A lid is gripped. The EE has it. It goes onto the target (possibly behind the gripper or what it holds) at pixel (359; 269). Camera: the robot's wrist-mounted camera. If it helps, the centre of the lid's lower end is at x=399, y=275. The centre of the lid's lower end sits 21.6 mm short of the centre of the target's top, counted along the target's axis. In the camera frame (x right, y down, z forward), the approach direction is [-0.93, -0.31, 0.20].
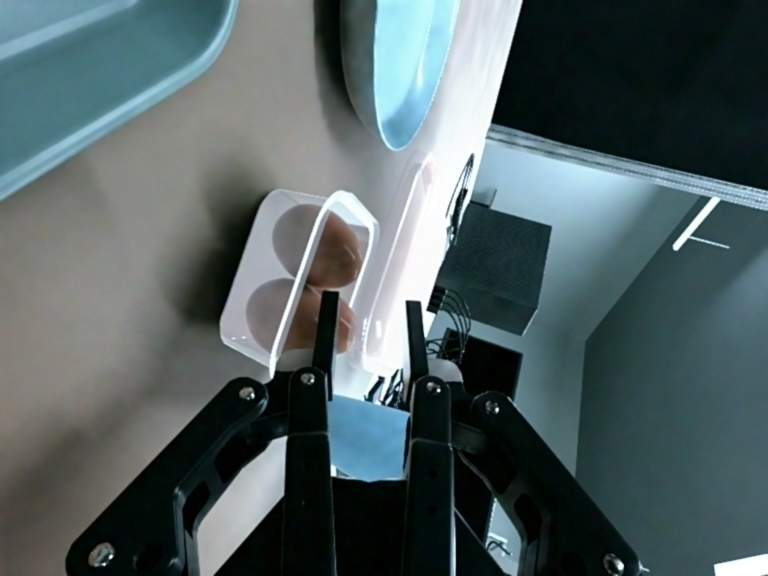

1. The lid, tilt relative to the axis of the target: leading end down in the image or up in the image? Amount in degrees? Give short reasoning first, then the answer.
Leading end at x=399, y=275
10 mm back along its center line: x=417, y=280
If it were straight, that would be at x=417, y=281
The difference has a component of 1.0 px up in the image
At about 2.0 px/mm, that's 1.0 / 2.0 = 0.5 mm
Its tail end leans asin(0.5 / 10) = 3° that way, so its leading end points down in the image
Answer: 3 degrees down

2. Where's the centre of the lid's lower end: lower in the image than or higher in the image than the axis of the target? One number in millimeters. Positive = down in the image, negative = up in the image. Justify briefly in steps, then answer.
Leading end at x=399, y=275, target at x=359, y=269
Gap along the axis ≈ 21.6 mm
Pushed straight on, it lands at x=360, y=262
Its miss has a component of 6.2 px up in the image
Scale that way ≈ 1.92 px/mm
Offset = 6.2 / 1.92 = 3.2 mm
Answer: -3.2

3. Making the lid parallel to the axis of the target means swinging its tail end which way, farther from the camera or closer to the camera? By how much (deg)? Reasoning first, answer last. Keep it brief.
If it were straight, the lid would be seen about 80° from end-on
It's seen about 77° from end-on
Its tail end leans 80 - 77 = 3° closer to the camera, so its leading end points farther from the camera
Answer: 3 degrees farther

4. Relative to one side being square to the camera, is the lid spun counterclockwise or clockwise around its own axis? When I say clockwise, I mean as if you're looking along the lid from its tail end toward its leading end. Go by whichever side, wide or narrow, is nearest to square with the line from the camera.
clockwise
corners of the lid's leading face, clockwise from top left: x=419, y=124, x=433, y=228, x=385, y=377, x=335, y=361
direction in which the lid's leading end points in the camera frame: [-0.93, -0.26, 0.25]
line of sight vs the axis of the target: 74 degrees
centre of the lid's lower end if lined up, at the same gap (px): x=398, y=281
